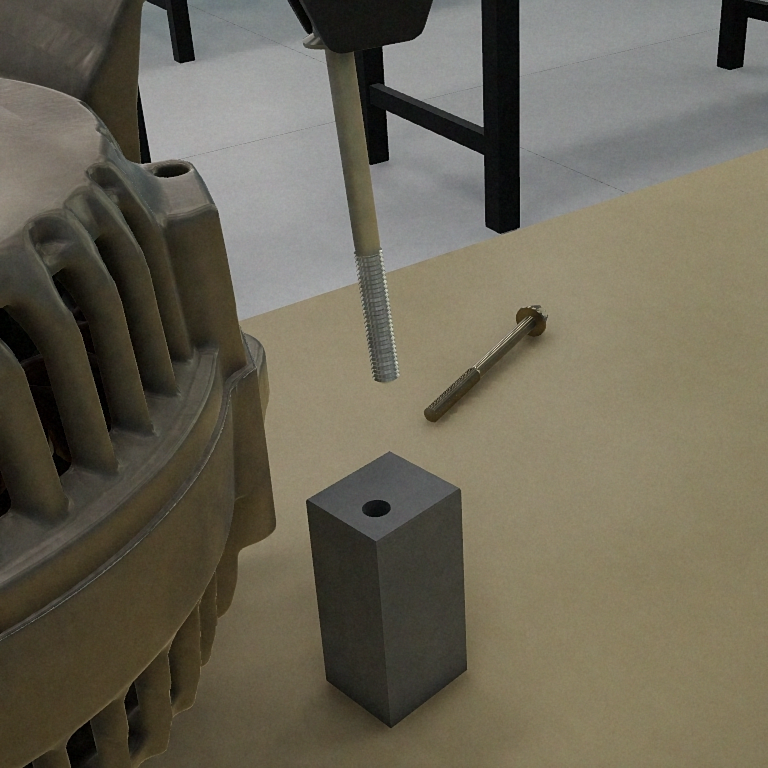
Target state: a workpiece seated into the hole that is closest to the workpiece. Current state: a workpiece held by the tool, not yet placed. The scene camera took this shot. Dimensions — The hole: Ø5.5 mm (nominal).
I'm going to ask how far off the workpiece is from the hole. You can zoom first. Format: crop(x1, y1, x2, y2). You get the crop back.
crop(160, 190, 540, 570)
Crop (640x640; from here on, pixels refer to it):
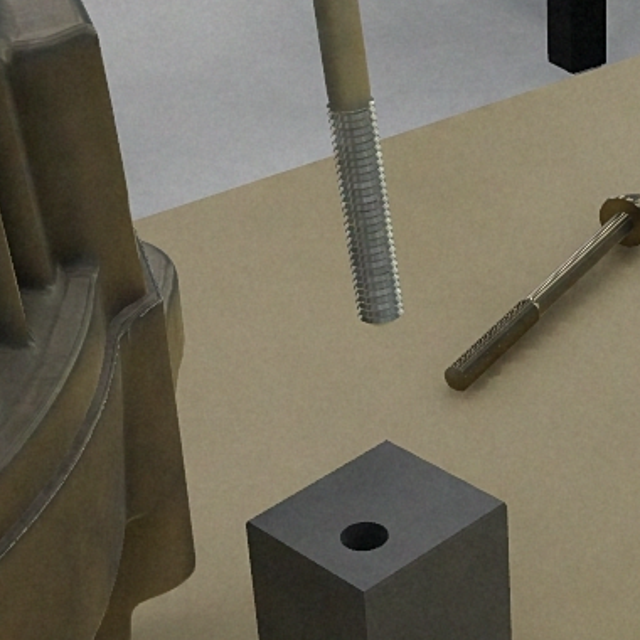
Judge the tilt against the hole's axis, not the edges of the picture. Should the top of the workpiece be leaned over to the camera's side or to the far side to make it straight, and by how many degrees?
To the camera's side, 2 degrees.
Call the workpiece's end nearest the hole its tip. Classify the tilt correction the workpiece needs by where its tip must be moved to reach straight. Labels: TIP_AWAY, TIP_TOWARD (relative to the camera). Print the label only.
TIP_AWAY
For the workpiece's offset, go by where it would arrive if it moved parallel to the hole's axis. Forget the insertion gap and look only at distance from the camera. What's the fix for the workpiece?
Move it away from the camera.
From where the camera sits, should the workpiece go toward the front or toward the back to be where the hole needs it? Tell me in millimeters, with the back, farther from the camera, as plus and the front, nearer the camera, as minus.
+2.4 mm
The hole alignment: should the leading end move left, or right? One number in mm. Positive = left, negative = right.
3.6
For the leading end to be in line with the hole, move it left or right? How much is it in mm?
left, 3.6 mm
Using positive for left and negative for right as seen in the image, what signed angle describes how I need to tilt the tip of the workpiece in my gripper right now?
4°
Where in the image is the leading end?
(381, 318)
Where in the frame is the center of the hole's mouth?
(364, 536)
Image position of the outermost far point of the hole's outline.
(363, 521)
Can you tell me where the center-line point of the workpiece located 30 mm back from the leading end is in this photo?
(342, 46)
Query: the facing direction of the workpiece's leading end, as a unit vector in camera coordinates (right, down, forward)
[0.13, 0.87, 0.48]
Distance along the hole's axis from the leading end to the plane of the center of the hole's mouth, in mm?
29.3 mm
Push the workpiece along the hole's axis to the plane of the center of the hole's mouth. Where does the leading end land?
(397, 546)
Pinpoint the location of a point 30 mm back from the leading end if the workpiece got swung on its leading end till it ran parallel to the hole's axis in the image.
(363, 48)
